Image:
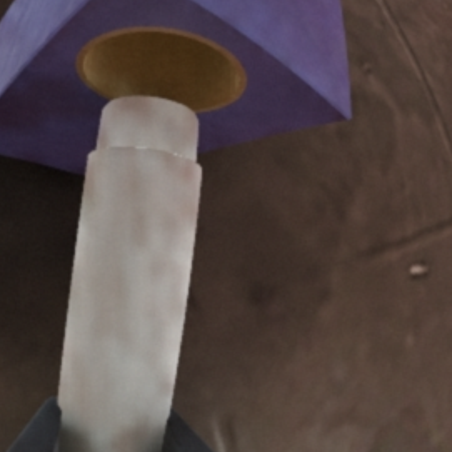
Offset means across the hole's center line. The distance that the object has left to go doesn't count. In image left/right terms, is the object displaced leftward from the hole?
Yes
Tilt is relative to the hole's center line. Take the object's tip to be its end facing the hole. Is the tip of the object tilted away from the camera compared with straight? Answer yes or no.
no
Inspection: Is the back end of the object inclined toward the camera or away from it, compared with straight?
The back end is inclined 5° away from the camera.
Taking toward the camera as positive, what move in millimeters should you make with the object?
9.0 mm
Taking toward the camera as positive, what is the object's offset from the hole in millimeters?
-9.0 mm
